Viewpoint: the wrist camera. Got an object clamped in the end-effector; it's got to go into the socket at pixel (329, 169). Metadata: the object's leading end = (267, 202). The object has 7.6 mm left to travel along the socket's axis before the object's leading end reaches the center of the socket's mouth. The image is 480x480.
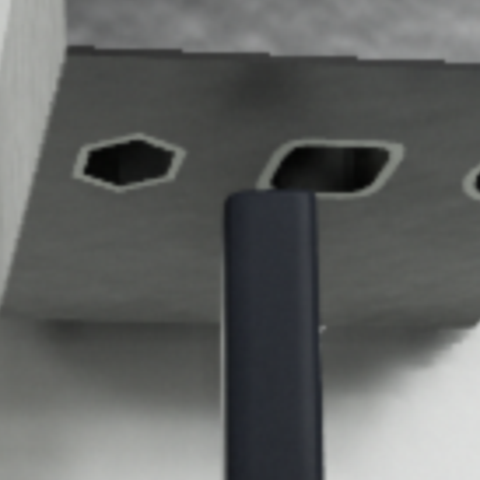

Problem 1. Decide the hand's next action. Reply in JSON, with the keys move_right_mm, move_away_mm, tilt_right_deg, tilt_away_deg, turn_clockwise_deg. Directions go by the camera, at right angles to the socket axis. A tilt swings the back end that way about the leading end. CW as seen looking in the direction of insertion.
{"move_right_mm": 6.7, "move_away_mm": 10.1, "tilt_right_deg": 1, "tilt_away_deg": -5, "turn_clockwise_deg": 9}
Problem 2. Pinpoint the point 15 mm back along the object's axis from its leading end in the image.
(270, 344)
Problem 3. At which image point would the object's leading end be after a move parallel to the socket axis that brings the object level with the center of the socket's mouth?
(265, 133)
